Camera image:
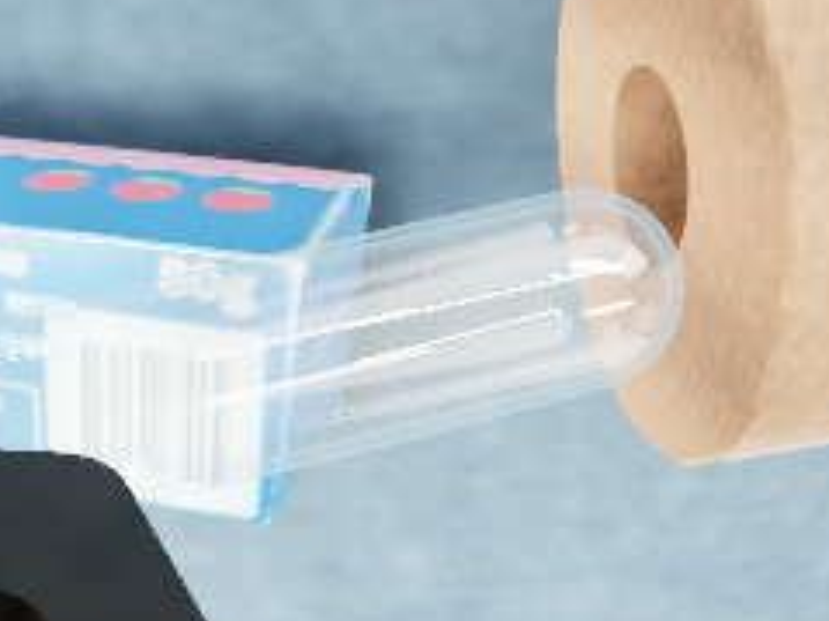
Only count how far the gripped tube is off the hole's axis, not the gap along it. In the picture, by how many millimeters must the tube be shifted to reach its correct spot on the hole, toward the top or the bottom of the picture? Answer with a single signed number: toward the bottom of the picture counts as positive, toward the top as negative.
-11 mm
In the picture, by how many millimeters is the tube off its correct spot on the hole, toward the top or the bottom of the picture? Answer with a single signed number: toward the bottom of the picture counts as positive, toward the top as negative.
+11 mm
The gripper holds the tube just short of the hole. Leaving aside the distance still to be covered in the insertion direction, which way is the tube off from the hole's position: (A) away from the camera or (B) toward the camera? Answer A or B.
B
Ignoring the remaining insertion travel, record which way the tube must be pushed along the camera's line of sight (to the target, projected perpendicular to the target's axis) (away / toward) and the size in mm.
Away, 6 mm
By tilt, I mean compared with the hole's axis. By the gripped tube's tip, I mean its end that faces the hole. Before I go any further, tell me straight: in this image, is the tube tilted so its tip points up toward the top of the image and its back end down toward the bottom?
Yes
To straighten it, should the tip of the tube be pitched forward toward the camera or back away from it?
The tip should be pitched forward toward the camera.
